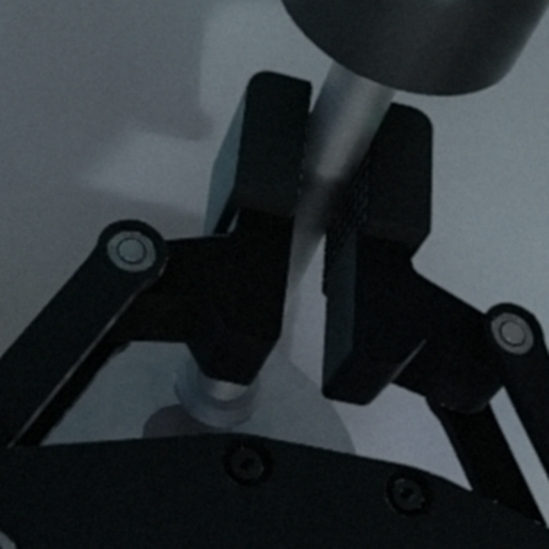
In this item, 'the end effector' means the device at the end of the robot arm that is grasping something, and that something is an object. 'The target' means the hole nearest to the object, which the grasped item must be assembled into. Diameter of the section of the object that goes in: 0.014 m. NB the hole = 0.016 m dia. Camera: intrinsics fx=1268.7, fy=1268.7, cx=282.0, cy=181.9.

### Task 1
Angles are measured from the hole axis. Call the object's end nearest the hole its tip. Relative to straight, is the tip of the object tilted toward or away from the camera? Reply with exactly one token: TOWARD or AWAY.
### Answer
AWAY
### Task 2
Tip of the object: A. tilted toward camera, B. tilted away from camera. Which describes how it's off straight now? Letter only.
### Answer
B
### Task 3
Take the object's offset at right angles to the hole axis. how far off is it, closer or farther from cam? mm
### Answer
farther, 0.8 mm
